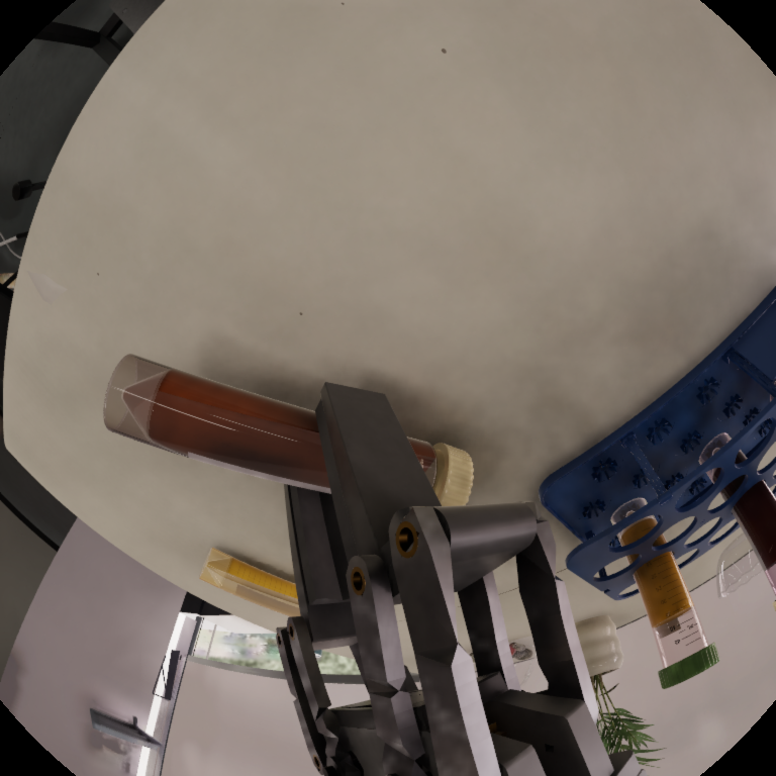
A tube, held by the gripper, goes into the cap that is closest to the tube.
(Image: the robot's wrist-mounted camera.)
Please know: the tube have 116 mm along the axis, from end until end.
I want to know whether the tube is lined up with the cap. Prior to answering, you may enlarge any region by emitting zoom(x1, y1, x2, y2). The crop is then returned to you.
zoom(110, 260, 520, 670)
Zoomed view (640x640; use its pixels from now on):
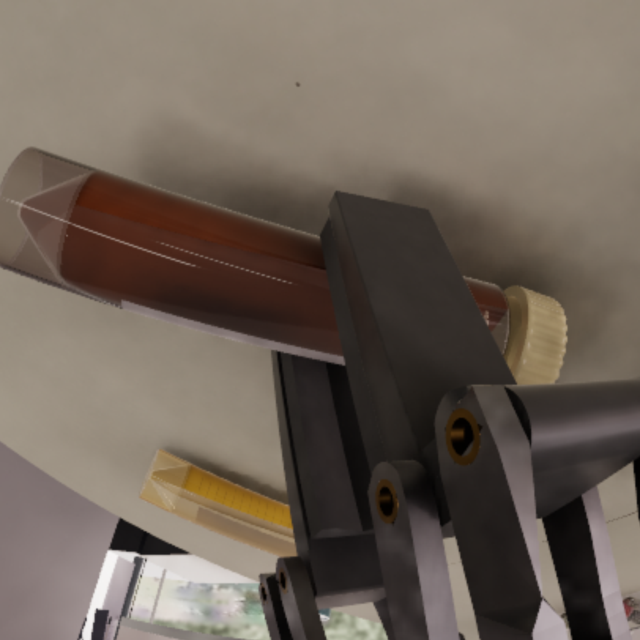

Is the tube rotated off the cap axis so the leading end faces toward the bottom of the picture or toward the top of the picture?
up

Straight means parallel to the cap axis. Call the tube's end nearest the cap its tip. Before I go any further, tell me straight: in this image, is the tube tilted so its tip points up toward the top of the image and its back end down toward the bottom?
Yes

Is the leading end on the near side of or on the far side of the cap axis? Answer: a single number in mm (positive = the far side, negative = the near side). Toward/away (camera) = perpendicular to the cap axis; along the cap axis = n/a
0.4

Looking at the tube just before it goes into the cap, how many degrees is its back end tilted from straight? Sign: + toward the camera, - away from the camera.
+11°

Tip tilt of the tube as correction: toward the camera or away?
As correction, the tip should be tilted 11° toward the camera.

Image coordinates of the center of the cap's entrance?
(495, 347)

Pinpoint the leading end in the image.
(480, 335)

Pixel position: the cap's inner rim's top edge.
(511, 295)

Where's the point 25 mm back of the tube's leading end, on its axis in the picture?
(391, 316)

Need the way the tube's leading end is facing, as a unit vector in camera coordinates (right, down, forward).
[0.88, 0.29, 0.38]

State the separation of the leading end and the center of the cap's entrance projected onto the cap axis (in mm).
4.9

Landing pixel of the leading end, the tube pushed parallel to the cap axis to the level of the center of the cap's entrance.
(497, 340)

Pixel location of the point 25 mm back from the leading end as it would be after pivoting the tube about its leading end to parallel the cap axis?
(389, 305)

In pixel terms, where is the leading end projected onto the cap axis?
(478, 342)

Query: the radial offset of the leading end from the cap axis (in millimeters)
1.9
